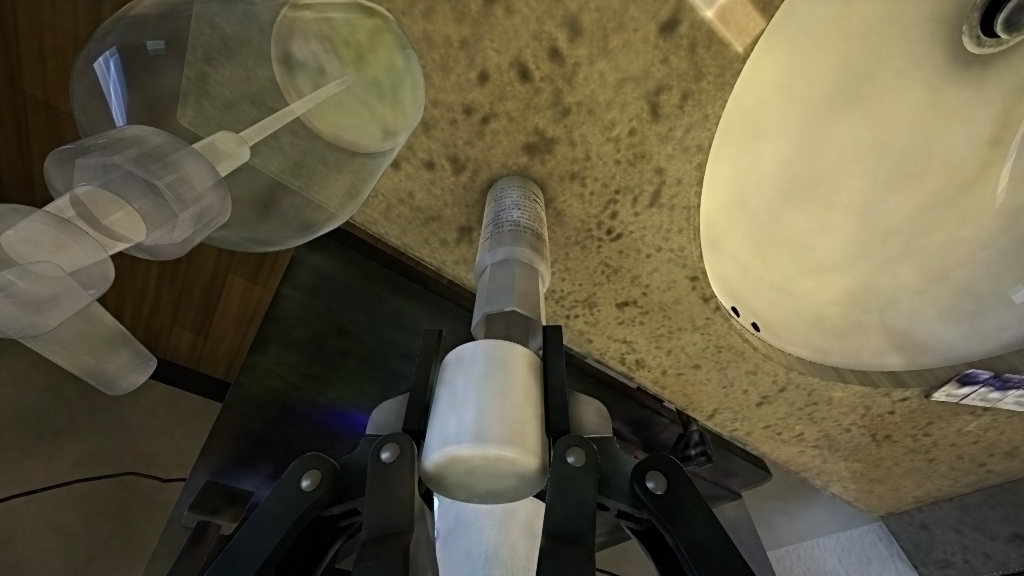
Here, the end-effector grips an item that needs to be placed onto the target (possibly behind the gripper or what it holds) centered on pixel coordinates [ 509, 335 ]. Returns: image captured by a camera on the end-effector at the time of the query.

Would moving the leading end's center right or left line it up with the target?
Right
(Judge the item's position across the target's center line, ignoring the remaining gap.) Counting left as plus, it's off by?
5 mm
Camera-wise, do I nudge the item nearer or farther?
farther
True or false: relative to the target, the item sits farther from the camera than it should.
False
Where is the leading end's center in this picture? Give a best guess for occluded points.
[493, 370]
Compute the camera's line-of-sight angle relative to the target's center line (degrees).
46°
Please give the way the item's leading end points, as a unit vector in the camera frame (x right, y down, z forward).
[0.01, -0.64, 0.77]
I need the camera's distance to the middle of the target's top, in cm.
14.9 cm
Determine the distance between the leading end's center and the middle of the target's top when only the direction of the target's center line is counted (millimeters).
22 mm
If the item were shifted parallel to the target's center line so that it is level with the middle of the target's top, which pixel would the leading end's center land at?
[497, 325]
